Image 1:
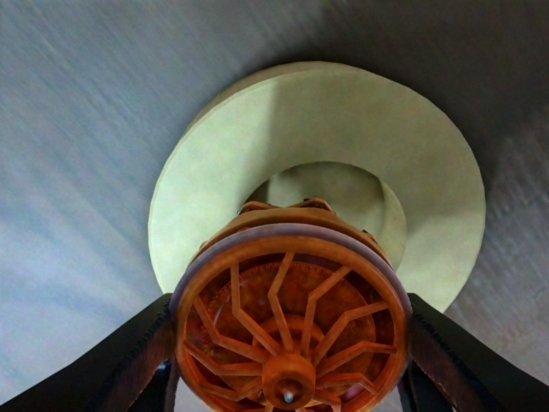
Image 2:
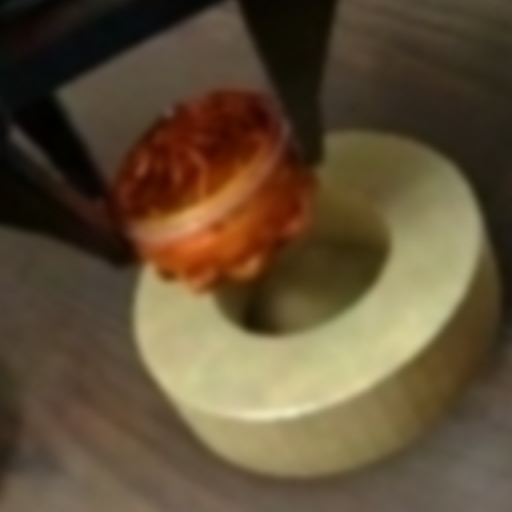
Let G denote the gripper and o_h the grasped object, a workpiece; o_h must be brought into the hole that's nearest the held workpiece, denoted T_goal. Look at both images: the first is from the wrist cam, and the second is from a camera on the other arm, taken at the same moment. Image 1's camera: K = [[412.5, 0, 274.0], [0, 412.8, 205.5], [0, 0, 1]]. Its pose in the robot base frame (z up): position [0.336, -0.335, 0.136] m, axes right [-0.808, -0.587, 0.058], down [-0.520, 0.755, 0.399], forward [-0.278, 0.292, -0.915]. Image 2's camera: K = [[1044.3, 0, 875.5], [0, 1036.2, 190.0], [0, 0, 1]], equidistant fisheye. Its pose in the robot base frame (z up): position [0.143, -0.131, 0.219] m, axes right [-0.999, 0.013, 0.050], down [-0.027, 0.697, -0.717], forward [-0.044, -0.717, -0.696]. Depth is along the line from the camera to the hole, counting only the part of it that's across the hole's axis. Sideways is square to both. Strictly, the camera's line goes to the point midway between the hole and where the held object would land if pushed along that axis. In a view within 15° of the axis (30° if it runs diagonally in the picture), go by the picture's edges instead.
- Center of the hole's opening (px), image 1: (319, 246)
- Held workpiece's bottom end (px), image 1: (289, 285)
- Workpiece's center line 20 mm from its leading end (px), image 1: (289, 335)
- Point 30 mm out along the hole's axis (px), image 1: (339, 307)
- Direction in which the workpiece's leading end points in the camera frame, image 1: [0.04, -0.34, 0.94]
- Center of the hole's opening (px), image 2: (299, 257)
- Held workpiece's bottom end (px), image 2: (236, 221)
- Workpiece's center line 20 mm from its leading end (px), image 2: (200, 163)
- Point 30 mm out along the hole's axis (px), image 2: (261, 175)
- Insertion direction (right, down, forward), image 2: [-0.05, 0.72, 0.70]
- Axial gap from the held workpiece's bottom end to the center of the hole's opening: 0.0202 m
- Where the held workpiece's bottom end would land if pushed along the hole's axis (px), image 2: (263, 274)
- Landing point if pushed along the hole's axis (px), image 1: (283, 247)
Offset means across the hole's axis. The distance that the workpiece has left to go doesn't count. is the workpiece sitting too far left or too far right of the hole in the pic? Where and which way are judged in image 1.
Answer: too far left
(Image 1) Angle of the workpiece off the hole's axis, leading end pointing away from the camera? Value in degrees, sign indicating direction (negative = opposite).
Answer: +5
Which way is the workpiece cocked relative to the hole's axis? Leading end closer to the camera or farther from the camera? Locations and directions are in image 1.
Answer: Farther
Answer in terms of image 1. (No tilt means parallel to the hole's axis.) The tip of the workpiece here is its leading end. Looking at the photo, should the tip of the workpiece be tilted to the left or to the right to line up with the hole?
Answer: To the left.
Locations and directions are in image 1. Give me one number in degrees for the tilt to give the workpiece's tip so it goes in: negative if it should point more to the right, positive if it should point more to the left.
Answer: +5°
